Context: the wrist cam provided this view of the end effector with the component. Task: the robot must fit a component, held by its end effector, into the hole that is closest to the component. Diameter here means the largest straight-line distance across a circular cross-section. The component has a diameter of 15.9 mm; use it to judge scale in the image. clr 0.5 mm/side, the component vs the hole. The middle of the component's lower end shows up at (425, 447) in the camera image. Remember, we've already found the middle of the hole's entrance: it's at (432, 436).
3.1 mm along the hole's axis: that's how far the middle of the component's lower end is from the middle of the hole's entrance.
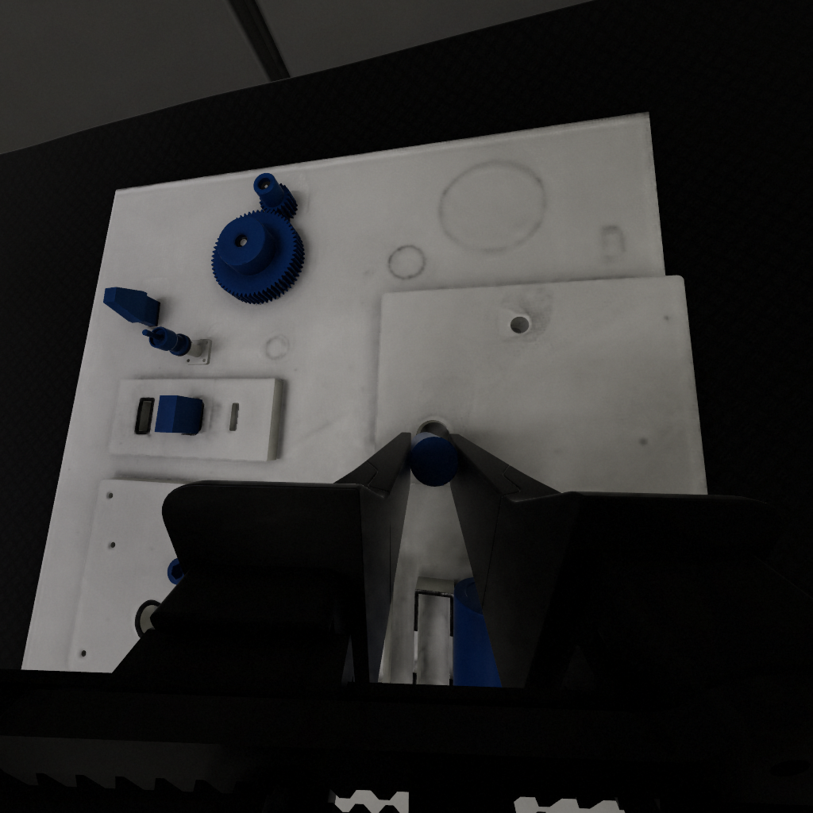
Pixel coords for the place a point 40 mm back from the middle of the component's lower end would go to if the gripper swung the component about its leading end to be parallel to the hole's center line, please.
(415, 449)
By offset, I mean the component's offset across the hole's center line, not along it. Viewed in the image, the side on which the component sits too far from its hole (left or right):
Left
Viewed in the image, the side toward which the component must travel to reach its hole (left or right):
Right
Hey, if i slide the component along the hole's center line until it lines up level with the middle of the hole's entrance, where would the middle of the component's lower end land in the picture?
(426, 447)
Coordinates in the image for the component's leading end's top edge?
(425, 432)
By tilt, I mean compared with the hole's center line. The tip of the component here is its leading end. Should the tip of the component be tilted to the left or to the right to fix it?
The tip should be tilted to the right.
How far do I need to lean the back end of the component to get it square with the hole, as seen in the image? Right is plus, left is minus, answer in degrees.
-8°
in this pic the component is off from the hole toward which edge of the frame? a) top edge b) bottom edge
b
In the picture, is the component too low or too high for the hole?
It's too low in the picture.
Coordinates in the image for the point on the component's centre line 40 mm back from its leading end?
(432, 458)
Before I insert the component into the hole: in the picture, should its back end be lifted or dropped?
Lifted
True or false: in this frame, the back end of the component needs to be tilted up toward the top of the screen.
True
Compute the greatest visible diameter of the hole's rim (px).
34 px
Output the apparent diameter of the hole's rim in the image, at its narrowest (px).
33 px
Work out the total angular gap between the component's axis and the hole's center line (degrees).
9°
